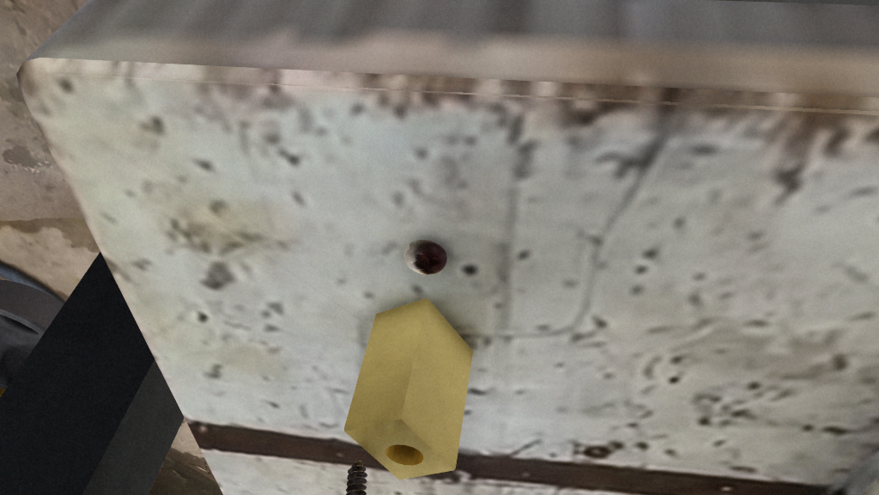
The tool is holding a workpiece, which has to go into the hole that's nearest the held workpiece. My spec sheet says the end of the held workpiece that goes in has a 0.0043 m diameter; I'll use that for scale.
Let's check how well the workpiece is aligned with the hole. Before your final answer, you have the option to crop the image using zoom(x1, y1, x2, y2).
zoom(230, 255, 470, 495)
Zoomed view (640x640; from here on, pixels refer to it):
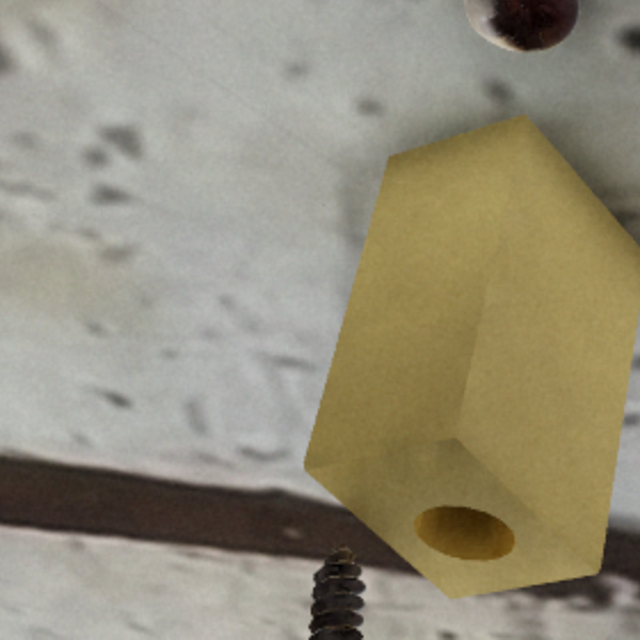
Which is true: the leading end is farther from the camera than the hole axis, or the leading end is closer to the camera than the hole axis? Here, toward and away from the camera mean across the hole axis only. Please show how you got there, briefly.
Leading end at x=340, y=547, hole at x=464, y=533
Gap along the axis ≈ 0.4 mm
Pushed straight in, it lands at x=341, y=542
Its miss has a component of 36.3 px farther from the camera
Scale that way ≈ 6.1 px/mm
Offset = 36.3 / 6.1 = 6.0 mm
Answer: Farther
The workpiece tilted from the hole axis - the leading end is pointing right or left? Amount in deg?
9° left
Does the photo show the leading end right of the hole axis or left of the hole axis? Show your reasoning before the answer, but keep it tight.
Leading end at x=340, y=547, hole at x=464, y=533
Gap along the axis ≈ 0.4 mm
Pushed straight in, it lands at x=341, y=542
Its miss has a component of 117.9 px left
Scale that way ≈ 12.34 px/mm
Offset = 117.9 / 12.34 = 9.6 mm
Answer: Left
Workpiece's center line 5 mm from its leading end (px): x=336, y=604
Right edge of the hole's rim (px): x=515, y=545
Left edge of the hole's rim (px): x=413, y=522
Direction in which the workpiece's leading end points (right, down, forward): [-0.01, -0.71, 0.71]
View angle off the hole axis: 61°
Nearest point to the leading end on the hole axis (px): x=463, y=538
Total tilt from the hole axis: 9°
